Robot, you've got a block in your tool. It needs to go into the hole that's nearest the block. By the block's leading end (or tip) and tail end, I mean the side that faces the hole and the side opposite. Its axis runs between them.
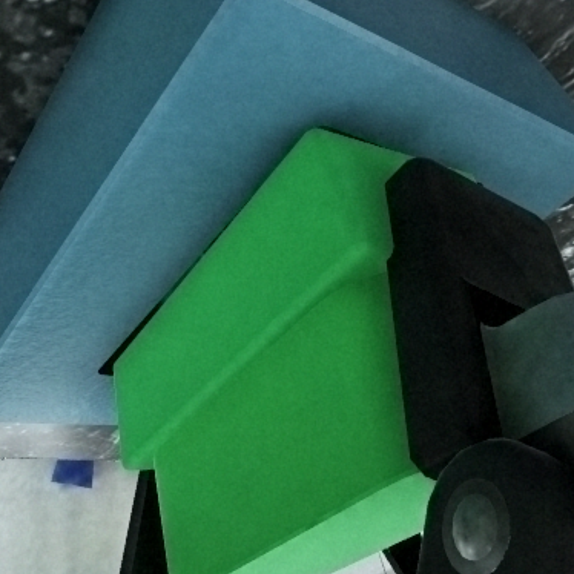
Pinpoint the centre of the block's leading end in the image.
(274, 280)
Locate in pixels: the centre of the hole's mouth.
(274, 288)
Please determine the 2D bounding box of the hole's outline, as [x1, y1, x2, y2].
[94, 122, 487, 385]
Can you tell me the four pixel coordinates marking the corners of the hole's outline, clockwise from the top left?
(317, 122), (487, 185), (249, 385), (94, 374)
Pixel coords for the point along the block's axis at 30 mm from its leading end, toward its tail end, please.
(331, 469)
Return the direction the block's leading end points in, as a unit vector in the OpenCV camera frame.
[-0.22, -0.75, 0.62]
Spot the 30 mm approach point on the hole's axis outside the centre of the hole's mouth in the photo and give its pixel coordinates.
(328, 470)
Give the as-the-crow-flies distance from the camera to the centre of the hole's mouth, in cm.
10.8 cm
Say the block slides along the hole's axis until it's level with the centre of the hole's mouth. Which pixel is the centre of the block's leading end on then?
(273, 276)
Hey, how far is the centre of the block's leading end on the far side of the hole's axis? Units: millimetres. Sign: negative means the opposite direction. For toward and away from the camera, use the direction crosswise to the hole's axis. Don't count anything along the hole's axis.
-3.8
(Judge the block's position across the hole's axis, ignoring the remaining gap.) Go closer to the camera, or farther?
Farther.
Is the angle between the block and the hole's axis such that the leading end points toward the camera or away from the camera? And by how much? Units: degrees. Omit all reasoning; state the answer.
Toward, 1 degree
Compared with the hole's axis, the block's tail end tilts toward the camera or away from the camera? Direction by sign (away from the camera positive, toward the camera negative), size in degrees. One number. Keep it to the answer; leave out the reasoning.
1
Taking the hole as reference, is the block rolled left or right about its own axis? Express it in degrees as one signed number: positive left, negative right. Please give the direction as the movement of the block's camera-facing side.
3
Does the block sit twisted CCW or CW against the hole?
It sits twisted 3° CCW.
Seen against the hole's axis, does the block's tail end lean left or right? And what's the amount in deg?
0 degrees
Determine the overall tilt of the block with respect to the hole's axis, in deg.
1 degree
